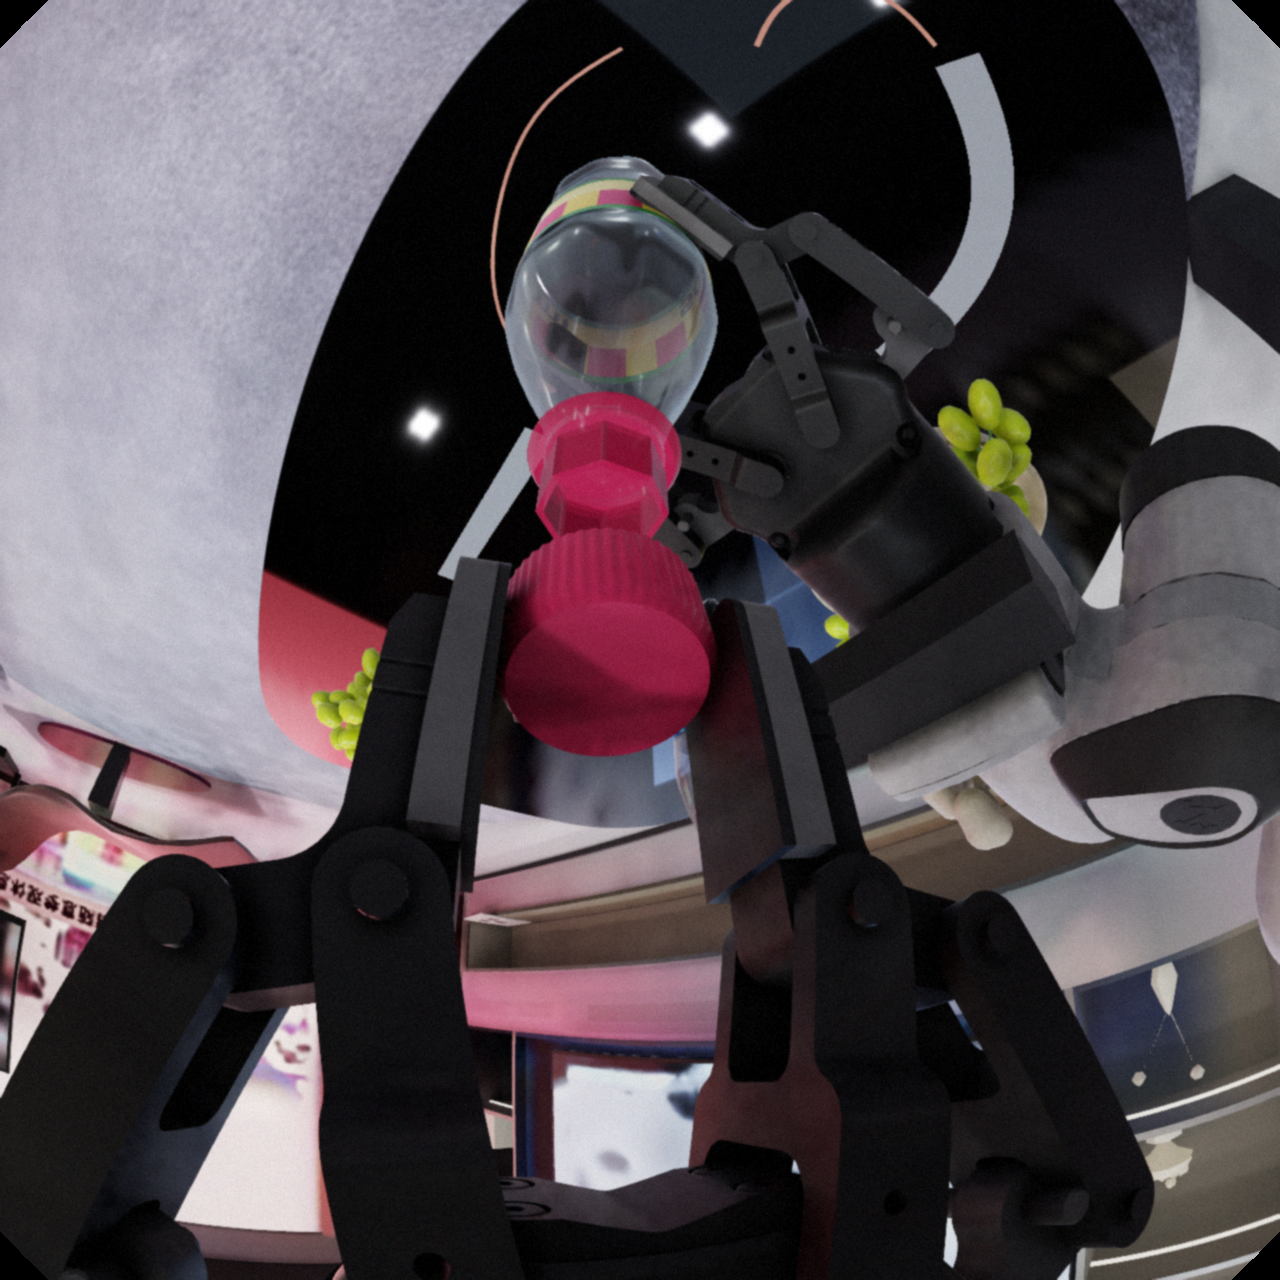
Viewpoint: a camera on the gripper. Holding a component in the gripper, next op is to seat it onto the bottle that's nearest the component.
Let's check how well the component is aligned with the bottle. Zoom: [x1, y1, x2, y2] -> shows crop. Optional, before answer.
[330, 340, 750, 760]
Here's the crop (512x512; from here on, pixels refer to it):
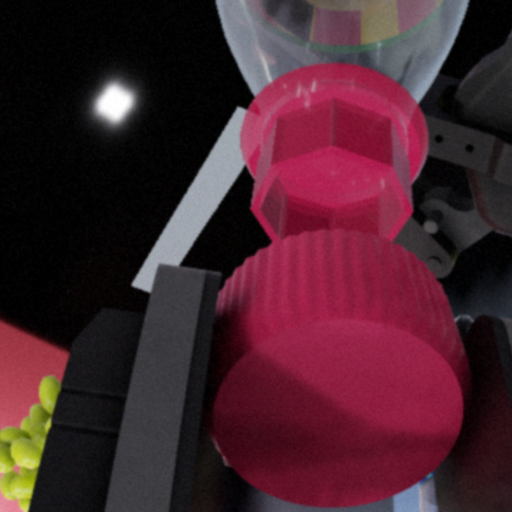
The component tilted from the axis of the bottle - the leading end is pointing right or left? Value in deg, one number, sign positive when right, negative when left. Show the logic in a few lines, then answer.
Leading end at (331, 337)
10 mm back along its center line: (335, 388)
If it were straight, that would be at (330, 406)
The difference has a component of 5.3 px right
At about 8.69 px/mm, that's 5.3 / 8.69 = 0.6 mm
Its rear end leans asin(0.6 / 10) = 3° that way, so its leading end points left
Answer: -3
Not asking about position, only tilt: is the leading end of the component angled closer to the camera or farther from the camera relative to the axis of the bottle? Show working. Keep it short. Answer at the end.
Leading end at (331, 337)
10 mm back along its center line: (335, 388)
If it were straight, that would be at (330, 406)
The difference has a component of 14.0 px closer to the camera
At about 4.67 px/mm, that's 14.0 / 4.67 = 3.0 mm
Its rear end leans asin(3.0 / 10) = 17° that way, so its leading end points farther from the camera
Answer: farther
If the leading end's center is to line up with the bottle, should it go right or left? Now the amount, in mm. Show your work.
Leading end at (331, 337), bottle at (332, 210)
Gap along the axis ≈ 28.2 mm
Pushed straight on, it lands at (334, 187)
Its miss has a component of 1.6 px right
Scale that way ≈ 6.6 px/mm
Offset = 1.6 / 6.6 = 0.2 mm
Answer: left, 0.2 mm
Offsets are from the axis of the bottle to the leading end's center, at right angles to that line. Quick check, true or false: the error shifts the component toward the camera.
True
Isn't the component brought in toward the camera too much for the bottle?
Yes
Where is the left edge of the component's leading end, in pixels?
(209, 340)
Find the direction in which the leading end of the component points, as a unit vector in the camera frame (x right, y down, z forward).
[-0.10, -0.61, 0.79]
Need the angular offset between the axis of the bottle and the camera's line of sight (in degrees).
43 degrees
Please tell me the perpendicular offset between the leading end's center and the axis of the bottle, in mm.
4.7 mm
